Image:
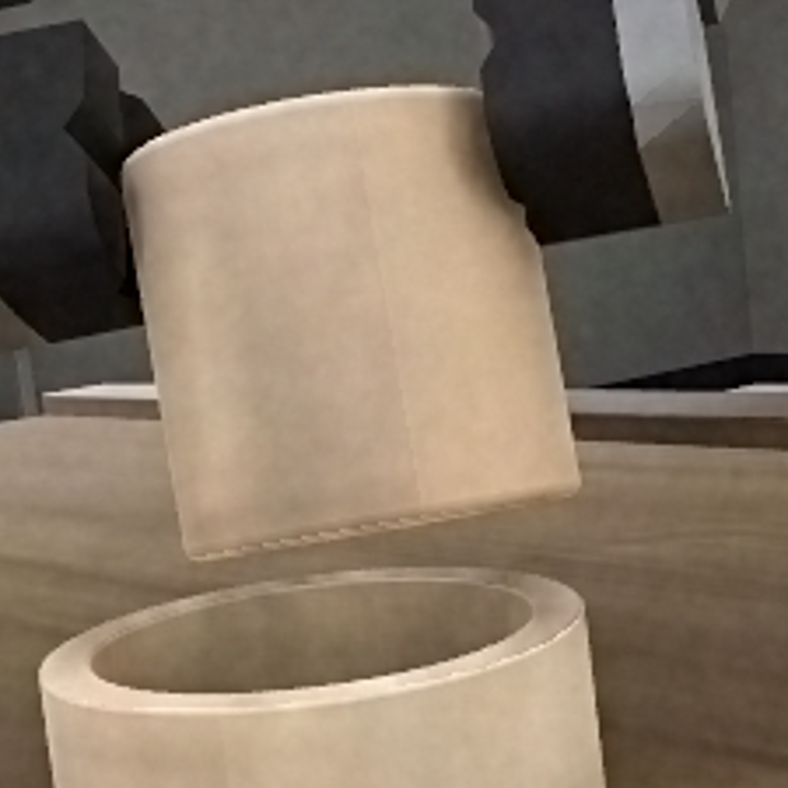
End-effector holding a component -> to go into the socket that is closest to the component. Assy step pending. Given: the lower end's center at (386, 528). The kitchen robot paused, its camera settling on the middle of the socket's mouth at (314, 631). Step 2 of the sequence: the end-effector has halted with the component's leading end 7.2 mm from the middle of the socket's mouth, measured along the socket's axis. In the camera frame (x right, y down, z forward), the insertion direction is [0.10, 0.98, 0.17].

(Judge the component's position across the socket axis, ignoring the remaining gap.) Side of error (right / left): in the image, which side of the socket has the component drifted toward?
Right

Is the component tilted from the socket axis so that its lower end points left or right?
Right

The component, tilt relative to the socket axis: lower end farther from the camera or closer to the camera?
Closer

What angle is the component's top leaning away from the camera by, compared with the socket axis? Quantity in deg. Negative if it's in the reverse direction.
11

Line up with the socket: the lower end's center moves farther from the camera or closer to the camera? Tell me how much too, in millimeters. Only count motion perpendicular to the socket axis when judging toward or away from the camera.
1 mm farther

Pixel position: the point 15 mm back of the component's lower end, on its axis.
(350, 326)

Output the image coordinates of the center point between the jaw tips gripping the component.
(325, 269)

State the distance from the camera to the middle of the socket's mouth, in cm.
14.5 cm

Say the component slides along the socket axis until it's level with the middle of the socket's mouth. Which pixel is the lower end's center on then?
(397, 624)

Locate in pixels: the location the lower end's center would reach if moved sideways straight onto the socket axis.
(302, 536)
